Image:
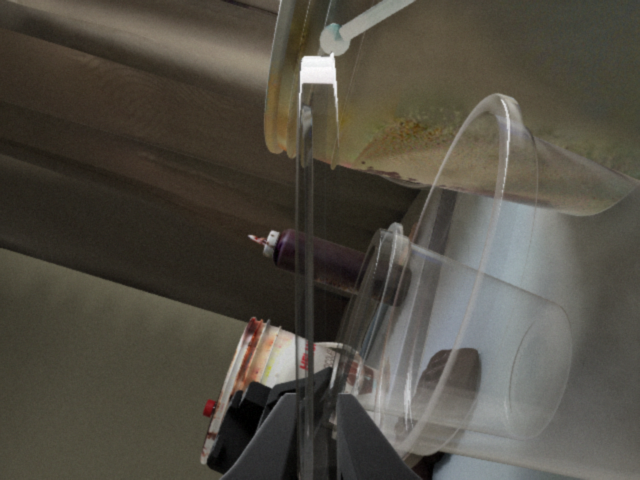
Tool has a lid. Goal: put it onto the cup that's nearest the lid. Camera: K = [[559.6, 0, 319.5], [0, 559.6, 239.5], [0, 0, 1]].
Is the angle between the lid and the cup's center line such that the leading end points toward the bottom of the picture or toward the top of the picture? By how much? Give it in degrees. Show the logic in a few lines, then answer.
Leading end at (330, 291)
10 mm back along its center line: (294, 291)
If it were straight, that would be at (295, 281)
The difference has a component of 10.6 px toward the bottom of the picture
At about 3.63 px/mm, that's 10.6 / 3.63 = 2.9 mm
Its tail end leans asin(2.9 / 10) = 17° that way, so its leading end points toward the top of the picture
Answer: 17° up

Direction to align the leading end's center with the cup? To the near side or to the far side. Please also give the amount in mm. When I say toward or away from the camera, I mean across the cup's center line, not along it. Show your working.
Leading end at (330, 291), cup at (428, 276)
Gap along the axis ≈ 29.6 mm
Pushed straight on, it lands at (433, 322)
Its miss has a component of 17.8 px to the near side
Scale that way ≈ 0.69 px/mm
Offset = 17.8 / 0.69 = 25.8 mm
Answer: 25.8 mm to the far side

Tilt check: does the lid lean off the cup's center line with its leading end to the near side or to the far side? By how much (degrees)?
1° to the far side

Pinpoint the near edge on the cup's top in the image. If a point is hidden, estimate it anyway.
(482, 281)

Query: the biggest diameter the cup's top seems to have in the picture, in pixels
390

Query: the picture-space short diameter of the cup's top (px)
79

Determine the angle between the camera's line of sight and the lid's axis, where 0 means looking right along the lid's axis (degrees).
88

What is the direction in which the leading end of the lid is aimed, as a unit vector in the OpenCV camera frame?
[1.00, 0.00, 0.01]

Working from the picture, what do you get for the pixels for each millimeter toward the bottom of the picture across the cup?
3.1

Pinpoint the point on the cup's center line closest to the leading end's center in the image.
(340, 249)
